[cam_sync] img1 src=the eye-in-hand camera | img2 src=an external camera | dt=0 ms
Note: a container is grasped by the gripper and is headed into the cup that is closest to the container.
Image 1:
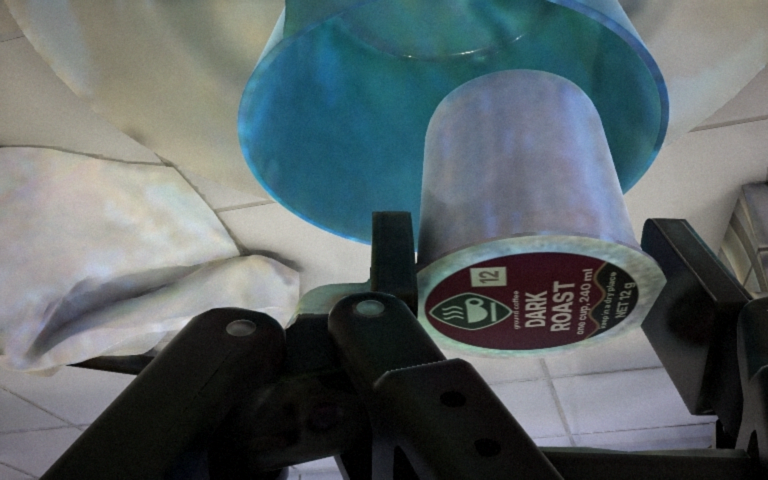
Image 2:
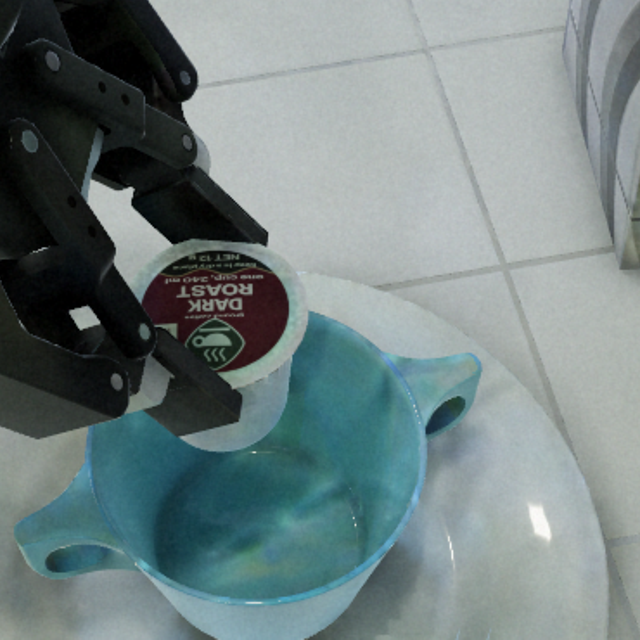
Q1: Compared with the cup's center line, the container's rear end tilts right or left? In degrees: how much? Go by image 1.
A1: 1° right
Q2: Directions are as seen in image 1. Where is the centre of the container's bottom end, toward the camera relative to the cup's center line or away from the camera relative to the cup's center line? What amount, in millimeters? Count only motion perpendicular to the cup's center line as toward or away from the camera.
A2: 9.1 mm toward
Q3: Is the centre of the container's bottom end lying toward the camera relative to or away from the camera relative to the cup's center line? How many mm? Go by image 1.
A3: 9.1 mm toward
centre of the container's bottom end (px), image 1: [510, 120]
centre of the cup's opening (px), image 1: [449, 147]
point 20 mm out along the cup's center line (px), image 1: [452, 220]
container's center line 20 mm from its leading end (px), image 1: [518, 195]
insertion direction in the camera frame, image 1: [0.01, -0.85, 0.52]
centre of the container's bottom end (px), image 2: [223, 401]
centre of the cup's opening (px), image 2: [255, 443]
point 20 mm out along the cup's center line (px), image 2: [253, 407]
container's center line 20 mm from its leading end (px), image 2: [219, 363]
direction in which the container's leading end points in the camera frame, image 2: [0.06, 0.66, 0.75]
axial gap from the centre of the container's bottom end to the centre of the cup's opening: 0.8 mm
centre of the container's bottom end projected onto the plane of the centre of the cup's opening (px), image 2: [223, 402]
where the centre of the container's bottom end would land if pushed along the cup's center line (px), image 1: [510, 118]
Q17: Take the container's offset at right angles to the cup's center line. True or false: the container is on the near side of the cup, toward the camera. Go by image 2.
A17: False
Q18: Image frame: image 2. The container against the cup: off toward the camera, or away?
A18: away
